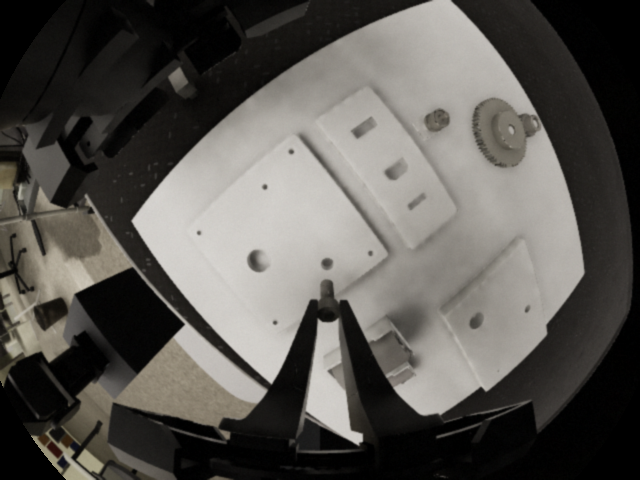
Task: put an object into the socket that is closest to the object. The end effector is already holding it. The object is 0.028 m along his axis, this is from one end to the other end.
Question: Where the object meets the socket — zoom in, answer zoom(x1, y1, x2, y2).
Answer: zoom(260, 230, 360, 330)
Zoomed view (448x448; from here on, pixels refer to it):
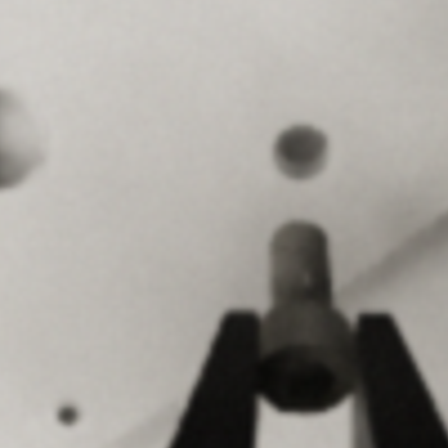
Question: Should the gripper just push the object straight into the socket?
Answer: Not yet. Swing the object's tail end 16° to the near side, pivoting on its leading end. Shift the object 1.8 mm right and 7.2 mm to the near side. Then guide it straight in.
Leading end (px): (298, 241)
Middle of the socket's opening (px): (302, 153)
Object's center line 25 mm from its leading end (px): (305, 362)
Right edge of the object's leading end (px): (327, 239)
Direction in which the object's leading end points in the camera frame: [-0.01, -0.45, 0.89]
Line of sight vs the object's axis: 37°
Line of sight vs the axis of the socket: 16°
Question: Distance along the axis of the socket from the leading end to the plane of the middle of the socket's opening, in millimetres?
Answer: Can't tell exactly from this far: probably 14 to 32 mm. A closer look would help.
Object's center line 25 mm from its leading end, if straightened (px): (304, 314)
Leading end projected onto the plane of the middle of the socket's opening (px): (295, 197)
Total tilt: 16°
